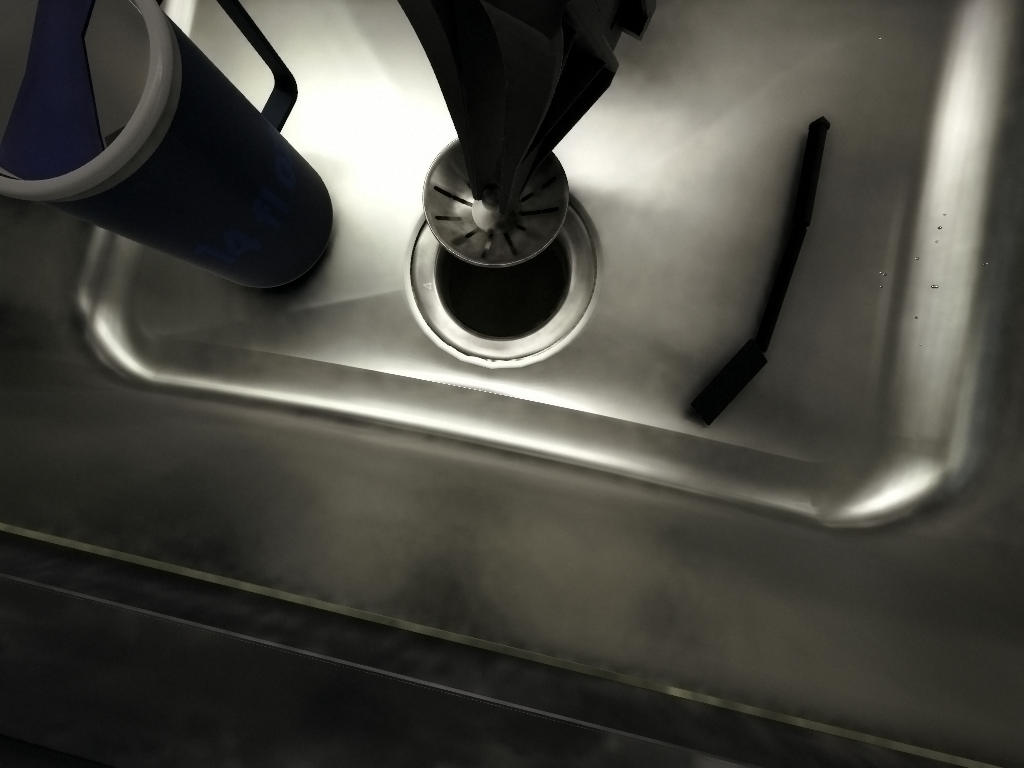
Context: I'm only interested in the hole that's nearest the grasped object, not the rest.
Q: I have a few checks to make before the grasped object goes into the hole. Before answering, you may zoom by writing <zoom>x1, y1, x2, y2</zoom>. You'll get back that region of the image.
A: <zoom>270, 0, 720, 450</zoom>
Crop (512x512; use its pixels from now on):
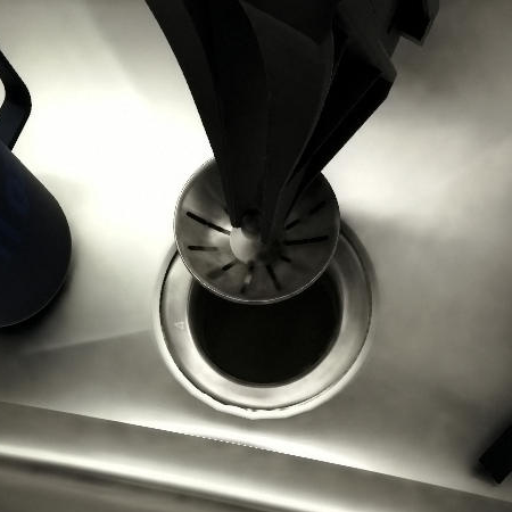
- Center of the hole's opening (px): (263, 305)
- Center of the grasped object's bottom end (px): (258, 241)
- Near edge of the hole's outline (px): (288, 412)
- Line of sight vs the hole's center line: 21°
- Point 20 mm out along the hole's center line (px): (260, 290)
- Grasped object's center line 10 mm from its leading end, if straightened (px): (256, 231)
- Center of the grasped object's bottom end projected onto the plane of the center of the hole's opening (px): (259, 247)
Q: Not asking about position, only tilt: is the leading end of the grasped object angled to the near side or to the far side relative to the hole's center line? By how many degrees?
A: Near side, 3°
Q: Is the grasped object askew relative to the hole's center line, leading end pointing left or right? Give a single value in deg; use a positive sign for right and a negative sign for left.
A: -4
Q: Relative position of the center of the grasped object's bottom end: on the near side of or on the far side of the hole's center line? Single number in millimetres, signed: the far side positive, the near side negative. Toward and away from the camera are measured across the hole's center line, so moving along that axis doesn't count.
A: 31.8
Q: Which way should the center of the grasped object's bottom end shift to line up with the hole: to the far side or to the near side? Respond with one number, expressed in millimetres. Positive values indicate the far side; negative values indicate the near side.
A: -31.8
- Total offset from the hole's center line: 32.1 mm
